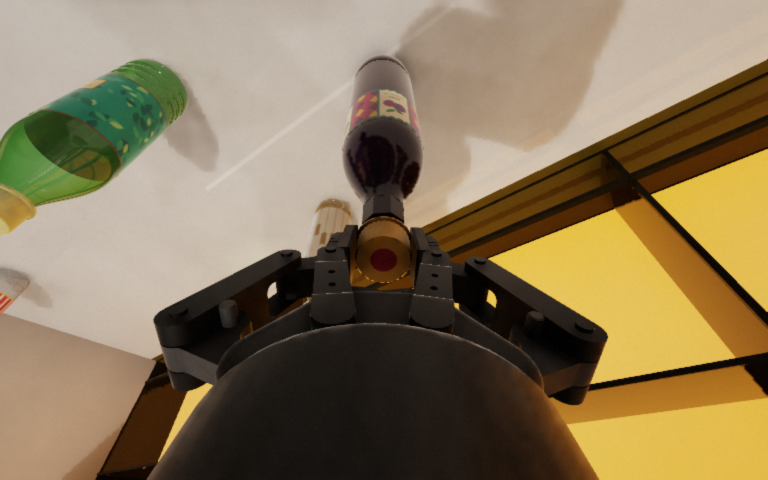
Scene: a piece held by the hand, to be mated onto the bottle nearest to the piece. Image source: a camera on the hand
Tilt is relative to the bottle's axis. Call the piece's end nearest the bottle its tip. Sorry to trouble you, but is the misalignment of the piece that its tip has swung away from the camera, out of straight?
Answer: Yes
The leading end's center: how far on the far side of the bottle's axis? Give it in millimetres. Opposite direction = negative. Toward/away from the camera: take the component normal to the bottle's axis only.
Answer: 4
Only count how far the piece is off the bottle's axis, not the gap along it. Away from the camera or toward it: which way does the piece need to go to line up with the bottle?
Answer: toward
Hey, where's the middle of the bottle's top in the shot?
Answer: (383, 228)
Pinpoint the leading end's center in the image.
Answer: (383, 242)
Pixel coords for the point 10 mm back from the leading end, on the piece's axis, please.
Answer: (383, 250)
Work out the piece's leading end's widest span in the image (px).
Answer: 57
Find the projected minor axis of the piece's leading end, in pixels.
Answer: 50
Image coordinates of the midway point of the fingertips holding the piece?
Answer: (383, 245)
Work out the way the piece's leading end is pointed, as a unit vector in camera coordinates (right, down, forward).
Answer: [0.00, -0.45, 0.89]
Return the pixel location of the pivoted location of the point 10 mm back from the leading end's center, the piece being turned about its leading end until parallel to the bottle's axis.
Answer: (383, 255)
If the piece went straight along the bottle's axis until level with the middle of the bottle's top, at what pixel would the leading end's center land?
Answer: (383, 233)
